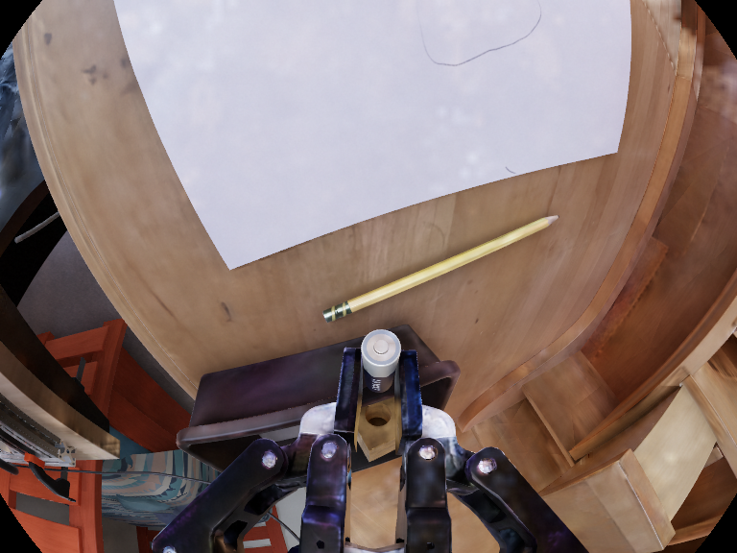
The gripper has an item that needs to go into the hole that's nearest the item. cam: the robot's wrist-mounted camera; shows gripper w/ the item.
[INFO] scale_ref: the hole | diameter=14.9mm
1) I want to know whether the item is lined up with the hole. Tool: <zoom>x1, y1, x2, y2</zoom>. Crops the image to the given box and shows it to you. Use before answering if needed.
<zoom>300, 280, 470, 450</zoom>
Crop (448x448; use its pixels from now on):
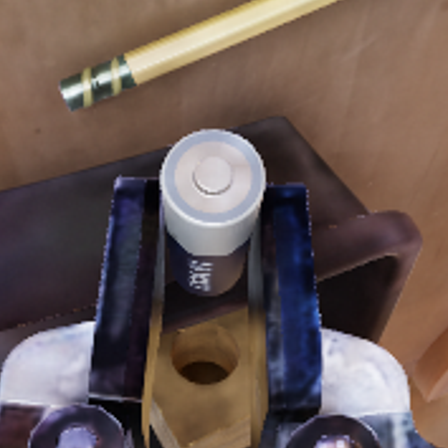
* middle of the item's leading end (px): (206, 261)
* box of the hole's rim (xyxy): [170, 323, 239, 384]
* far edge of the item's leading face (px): (208, 226)
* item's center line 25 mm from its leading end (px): (209, 226)
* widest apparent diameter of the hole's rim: 69 px
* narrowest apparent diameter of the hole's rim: 61 px
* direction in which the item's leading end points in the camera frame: [0.01, 0.55, 0.83]
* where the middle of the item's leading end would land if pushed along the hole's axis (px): (203, 322)
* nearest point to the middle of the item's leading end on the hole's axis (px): (209, 296)
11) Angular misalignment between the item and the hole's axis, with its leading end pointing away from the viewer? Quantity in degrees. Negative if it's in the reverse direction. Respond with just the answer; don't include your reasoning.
+16
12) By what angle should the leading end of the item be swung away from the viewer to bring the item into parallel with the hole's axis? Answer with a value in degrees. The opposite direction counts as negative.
-16
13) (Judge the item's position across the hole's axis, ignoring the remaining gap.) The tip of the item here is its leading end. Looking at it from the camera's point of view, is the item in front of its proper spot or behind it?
behind
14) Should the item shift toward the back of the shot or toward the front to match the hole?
Toward the front
